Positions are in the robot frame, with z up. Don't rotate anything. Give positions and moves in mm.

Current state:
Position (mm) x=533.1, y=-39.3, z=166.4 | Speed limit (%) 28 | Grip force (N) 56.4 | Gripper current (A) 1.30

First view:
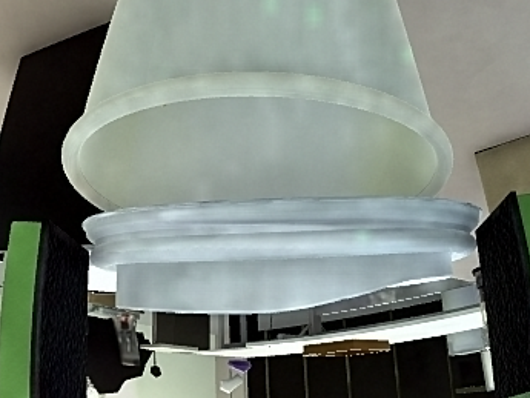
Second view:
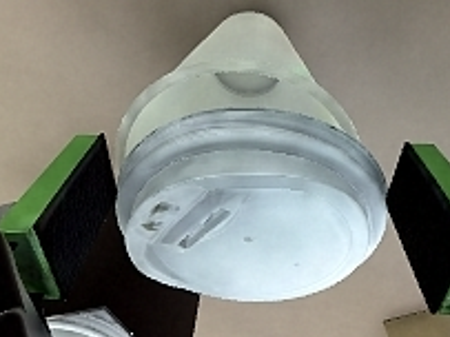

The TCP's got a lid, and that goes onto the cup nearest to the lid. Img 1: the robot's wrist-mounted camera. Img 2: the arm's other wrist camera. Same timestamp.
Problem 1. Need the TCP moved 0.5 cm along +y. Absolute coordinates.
x=533.1, y=-34.3, z=166.4
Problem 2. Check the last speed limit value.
28%
